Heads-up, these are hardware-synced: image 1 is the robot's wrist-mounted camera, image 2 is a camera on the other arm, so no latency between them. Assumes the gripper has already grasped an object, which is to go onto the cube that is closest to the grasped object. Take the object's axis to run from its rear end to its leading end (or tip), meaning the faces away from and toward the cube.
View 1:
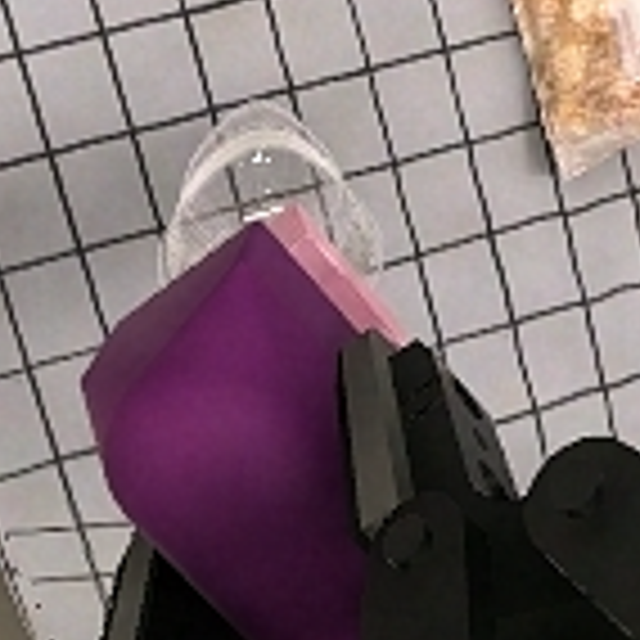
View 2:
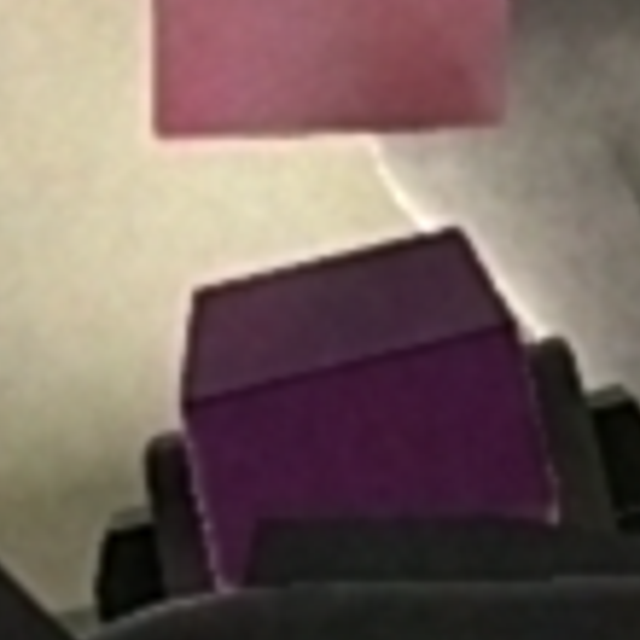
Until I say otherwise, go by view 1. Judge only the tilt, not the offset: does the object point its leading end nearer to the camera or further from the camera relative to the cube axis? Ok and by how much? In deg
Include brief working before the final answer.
Leading end at (306, 408)
30 mm back along its center line: (296, 539)
If it were straight, that would be at (323, 506)
The difference has a component of 28.4 px further from the camera
At about 7.2 px/mm, that's 28.4 / 7.2 = 3.9 mm
Its rear end leans asin(3.9 / 30) = 7° that way, so its leading end points nearer to the camera
So: Nearer, 7°
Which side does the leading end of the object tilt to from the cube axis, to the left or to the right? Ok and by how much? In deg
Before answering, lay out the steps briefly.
Leading end at (306, 408)
30 mm back along its center line: (296, 539)
If it were straight, that would be at (323, 506)
The difference has a component of 32.2 px to the left
At about 7.72 px/mm, that's 32.2 / 7.72 = 4.2 mm
Its rear end leans asin(4.2 / 30) = 8° that way, so its leading end points to the right
So: Right, 8°
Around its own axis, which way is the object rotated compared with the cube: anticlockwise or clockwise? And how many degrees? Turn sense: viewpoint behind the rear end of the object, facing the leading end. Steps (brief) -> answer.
Across its leading end, its midline runs from (233, 459) to (382, 355)
Matched to the cube, that would run from (235, 461) to (380, 353)
So it's rolled about 2° clockwise
So: Clockwise, 2°
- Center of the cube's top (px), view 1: (300, 362)
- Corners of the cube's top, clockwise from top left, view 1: (165, 354), (307, 232), (428, 369), (292, 488)
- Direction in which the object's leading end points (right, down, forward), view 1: [-0.02, -0.24, 0.97]
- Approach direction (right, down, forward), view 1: [-0.14, -0.09, 0.99]
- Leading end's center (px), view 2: (336, 302)
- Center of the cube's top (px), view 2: (329, 110)
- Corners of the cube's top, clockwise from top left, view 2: (166, 91), (487, 78), (511, 131), (147, 147)
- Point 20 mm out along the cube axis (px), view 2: (333, 310)
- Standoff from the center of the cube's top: 19.1 mm
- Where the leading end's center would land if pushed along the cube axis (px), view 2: (331, 110)
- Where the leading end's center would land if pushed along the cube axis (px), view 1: (299, 363)
